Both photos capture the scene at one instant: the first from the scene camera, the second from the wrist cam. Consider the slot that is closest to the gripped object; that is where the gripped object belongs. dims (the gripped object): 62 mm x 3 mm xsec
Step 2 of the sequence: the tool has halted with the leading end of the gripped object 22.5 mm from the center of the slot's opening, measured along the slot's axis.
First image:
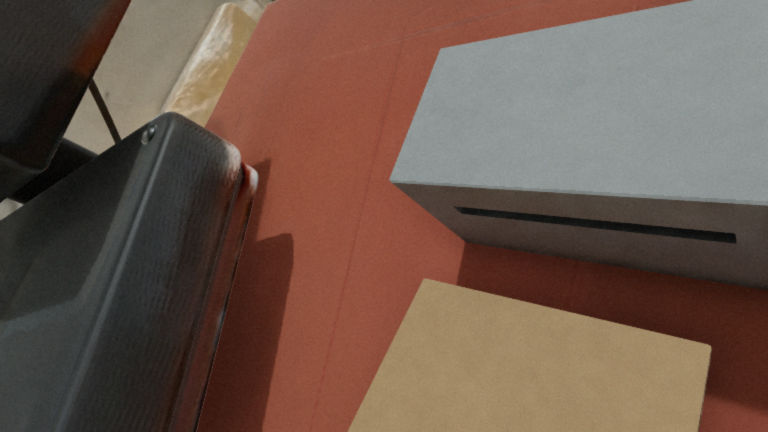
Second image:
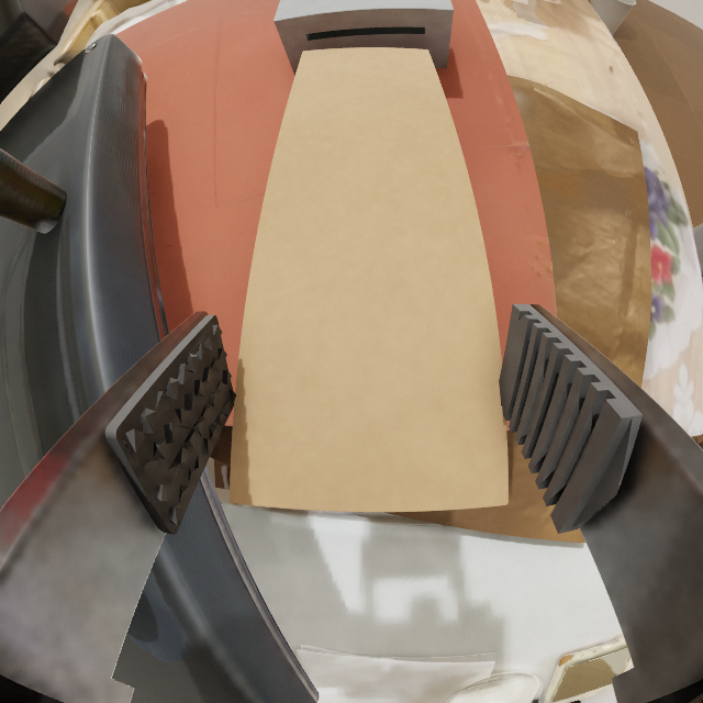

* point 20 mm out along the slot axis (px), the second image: (365, 51)
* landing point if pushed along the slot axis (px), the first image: (567, 216)
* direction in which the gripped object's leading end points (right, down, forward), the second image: [0.02, -0.96, 0.30]
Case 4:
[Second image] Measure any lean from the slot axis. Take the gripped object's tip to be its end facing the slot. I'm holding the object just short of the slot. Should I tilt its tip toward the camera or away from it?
Toward the camera.
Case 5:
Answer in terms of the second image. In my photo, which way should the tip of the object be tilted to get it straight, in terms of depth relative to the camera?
Toward the camera
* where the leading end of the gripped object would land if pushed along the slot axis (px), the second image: (365, 27)
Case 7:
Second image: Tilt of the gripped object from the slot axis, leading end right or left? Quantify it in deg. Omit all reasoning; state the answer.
left, 0.7°
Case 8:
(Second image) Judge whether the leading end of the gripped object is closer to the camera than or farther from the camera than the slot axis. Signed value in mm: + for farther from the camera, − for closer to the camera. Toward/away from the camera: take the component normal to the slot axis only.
-2.9
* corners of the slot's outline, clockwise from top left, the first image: (452, 206), (735, 233), (736, 243), (461, 213)
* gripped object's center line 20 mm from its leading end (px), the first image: (511, 393)
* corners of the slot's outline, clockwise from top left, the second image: (305, 34), (425, 27), (425, 34), (307, 40)
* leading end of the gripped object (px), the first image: (541, 308)
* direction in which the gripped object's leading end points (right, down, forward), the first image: [0.46, -0.78, 0.43]
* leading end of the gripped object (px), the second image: (365, 49)
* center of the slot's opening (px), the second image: (365, 31)
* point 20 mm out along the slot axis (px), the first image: (547, 300)
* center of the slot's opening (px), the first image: (568, 221)
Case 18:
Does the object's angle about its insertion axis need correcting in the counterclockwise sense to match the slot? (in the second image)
Yes.
